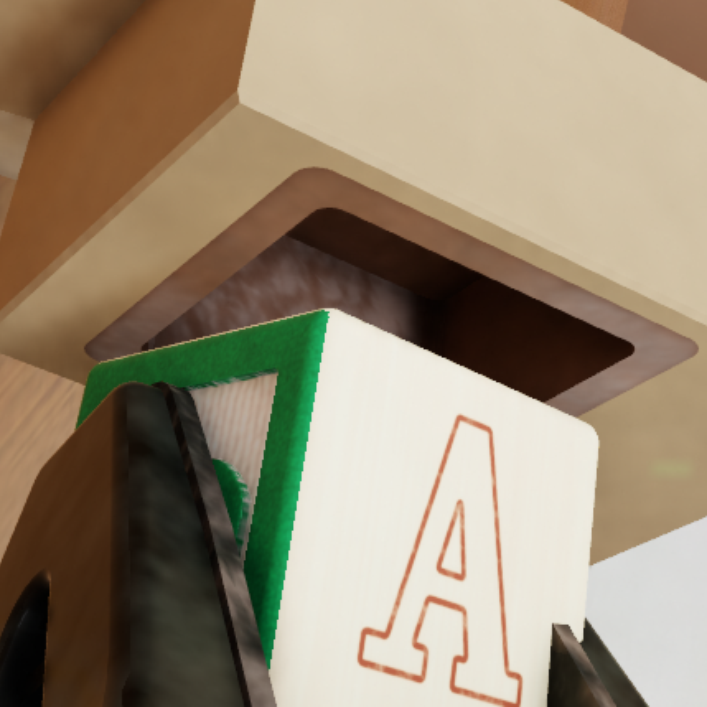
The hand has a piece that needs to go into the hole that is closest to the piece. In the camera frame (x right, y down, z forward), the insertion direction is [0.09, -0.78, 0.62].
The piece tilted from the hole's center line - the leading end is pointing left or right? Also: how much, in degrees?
right, 1.6 degrees
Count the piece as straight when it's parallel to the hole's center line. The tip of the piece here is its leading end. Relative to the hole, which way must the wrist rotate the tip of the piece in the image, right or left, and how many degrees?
Left, 1.6 degrees
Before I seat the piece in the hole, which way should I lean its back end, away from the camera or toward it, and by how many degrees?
Toward the camera, by 10.6 degrees.
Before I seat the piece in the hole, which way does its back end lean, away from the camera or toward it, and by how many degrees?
Away from the camera, by 10.6 degrees.
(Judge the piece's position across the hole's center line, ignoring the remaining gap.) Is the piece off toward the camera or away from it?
toward
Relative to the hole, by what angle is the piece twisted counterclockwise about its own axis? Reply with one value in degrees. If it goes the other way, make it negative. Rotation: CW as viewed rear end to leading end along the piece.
-10.8
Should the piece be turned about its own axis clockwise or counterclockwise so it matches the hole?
counterclockwise
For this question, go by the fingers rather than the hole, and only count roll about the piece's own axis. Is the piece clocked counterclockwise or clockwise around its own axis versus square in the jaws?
clockwise
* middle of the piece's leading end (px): [343, 391]
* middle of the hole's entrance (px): [381, 350]
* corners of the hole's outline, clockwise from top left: [133, 352], [325, 202], [643, 348], [425, 467]
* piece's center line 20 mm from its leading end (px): [302, 649]
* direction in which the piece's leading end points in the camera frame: [0.13, -0.87, 0.47]
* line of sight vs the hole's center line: 61.1 degrees
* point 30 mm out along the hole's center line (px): [339, 705]
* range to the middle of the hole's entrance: 14.4 cm
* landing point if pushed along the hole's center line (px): [354, 312]
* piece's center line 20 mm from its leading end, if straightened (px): [311, 638]
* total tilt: 10.7 degrees
